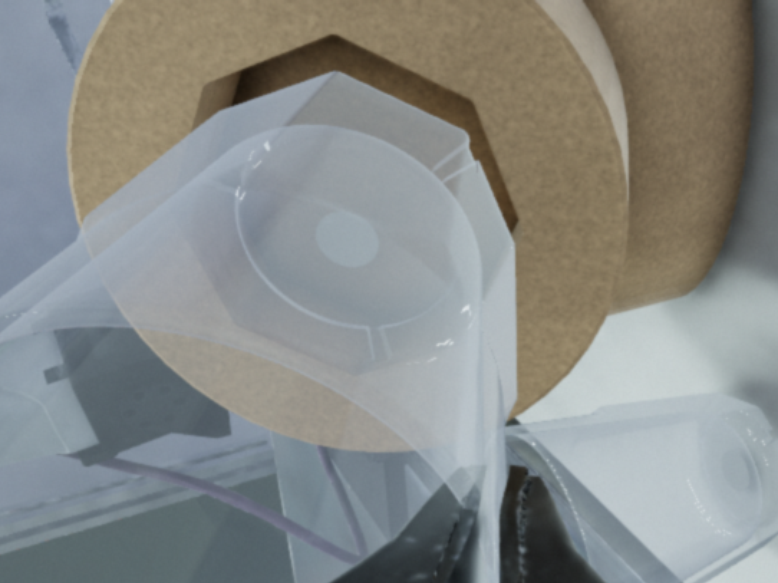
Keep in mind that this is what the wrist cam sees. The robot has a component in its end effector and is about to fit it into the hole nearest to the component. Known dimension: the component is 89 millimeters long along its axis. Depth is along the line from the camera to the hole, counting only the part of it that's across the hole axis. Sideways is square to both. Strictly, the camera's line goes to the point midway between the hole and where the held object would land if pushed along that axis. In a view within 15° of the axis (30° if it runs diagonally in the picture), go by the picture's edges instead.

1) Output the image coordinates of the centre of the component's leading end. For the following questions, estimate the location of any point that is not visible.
[351, 230]
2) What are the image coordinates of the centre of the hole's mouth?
[344, 221]
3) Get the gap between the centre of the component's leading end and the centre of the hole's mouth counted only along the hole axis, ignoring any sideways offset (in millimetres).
8.5
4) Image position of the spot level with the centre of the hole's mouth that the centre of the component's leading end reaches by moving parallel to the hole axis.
[360, 214]
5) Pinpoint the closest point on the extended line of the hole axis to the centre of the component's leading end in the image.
[335, 237]
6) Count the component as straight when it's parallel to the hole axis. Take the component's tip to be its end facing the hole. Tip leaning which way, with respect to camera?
Toward the camera.
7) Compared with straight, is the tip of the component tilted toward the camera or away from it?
The tip is tilted 8° toward the camera.
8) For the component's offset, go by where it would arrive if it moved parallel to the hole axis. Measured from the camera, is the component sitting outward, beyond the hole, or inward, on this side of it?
Inward
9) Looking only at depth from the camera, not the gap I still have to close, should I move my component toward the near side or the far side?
Toward the far side.
